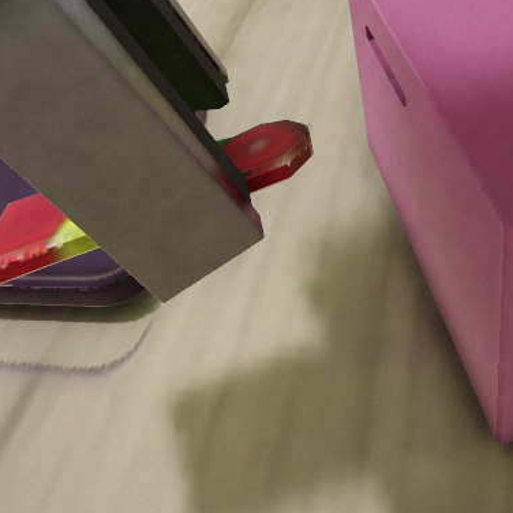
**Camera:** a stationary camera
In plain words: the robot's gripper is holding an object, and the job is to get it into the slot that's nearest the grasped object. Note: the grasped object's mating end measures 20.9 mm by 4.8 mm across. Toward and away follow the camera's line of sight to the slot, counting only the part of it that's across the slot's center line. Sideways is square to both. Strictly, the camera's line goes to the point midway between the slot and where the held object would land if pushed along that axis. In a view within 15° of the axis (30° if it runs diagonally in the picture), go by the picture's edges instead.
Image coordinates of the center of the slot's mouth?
(384, 64)

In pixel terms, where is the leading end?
(312, 137)

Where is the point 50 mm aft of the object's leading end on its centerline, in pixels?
(88, 213)

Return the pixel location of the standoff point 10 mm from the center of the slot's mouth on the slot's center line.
(343, 77)

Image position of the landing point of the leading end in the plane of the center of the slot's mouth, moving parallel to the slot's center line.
(399, 110)

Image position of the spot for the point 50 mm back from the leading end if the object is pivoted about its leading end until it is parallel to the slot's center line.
(87, 208)

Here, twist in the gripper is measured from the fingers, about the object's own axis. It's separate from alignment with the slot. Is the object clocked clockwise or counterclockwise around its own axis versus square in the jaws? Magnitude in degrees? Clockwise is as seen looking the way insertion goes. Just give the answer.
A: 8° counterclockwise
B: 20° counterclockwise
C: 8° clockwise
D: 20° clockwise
B

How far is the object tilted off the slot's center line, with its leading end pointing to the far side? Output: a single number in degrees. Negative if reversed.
0

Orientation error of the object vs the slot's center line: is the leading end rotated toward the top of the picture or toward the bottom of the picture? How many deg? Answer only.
Up, 1°

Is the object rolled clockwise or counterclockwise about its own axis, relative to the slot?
Counterclockwise

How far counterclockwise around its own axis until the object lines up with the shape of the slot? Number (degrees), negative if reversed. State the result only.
-30

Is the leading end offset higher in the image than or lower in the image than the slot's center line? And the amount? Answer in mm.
Lower, 9.6 mm

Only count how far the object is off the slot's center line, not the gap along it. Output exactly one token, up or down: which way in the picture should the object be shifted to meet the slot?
up
